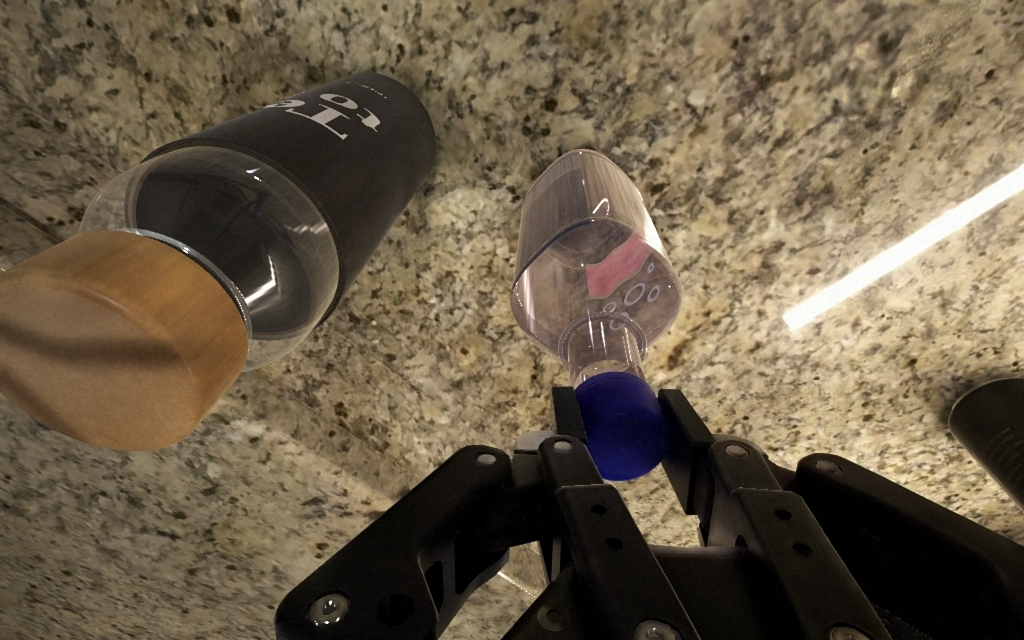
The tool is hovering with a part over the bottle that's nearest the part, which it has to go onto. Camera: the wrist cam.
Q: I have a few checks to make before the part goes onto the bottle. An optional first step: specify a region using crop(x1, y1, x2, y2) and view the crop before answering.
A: crop(510, 340, 700, 530)
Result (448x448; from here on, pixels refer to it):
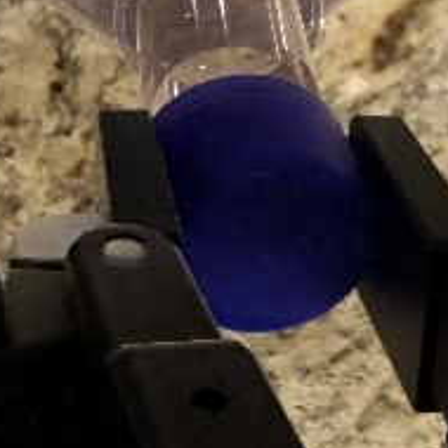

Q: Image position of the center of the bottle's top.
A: (230, 108)

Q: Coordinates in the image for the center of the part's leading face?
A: (240, 163)

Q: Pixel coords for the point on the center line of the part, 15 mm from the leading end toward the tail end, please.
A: (257, 233)

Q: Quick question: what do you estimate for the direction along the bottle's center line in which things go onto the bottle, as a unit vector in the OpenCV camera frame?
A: [0.06, -0.53, 0.84]

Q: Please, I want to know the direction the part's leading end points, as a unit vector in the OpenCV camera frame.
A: [0.02, -0.44, 0.90]

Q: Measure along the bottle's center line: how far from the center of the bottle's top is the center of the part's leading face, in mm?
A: 5.3 mm

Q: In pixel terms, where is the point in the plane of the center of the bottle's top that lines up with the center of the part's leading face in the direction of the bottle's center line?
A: (236, 138)

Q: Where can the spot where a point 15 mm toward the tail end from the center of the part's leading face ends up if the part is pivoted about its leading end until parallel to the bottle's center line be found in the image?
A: (252, 242)

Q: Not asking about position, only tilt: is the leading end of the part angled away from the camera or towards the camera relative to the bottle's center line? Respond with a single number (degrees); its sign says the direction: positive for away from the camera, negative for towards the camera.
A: 5

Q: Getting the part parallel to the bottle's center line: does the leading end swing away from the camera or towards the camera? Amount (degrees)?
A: Towards, 5°

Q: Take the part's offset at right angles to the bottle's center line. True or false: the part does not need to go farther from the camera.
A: True

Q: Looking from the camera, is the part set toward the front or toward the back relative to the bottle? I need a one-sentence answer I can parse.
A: It is set toward the back.

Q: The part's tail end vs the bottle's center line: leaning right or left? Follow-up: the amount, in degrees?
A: Right, 3°
